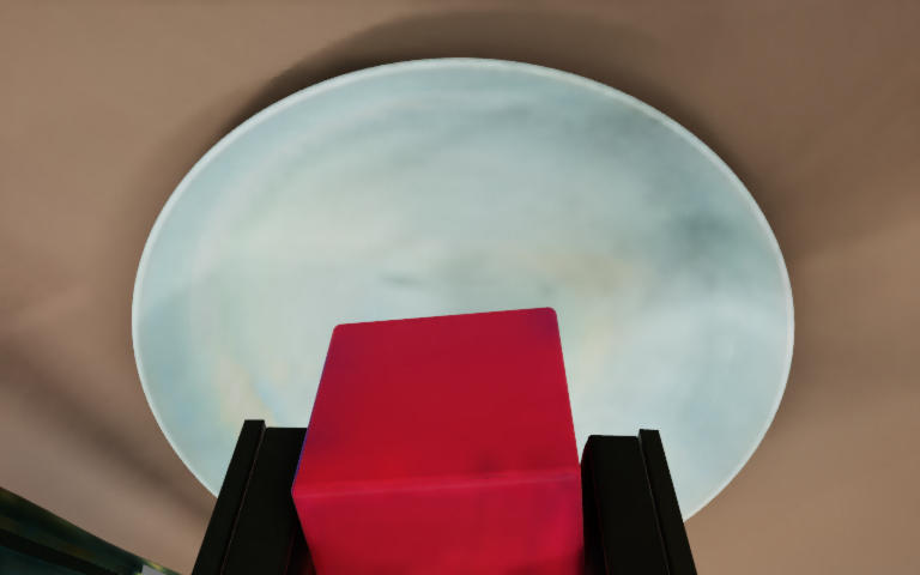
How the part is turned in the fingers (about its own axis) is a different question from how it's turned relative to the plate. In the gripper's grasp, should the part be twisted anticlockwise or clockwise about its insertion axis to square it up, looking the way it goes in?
Clockwise

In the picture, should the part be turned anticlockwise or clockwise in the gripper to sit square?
clockwise

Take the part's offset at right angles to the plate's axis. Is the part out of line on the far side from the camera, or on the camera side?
On the camera side, 20.3 mm.

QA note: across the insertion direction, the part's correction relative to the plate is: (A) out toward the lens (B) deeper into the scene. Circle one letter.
B

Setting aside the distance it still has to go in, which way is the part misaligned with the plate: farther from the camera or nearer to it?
Nearer

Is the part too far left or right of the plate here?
left
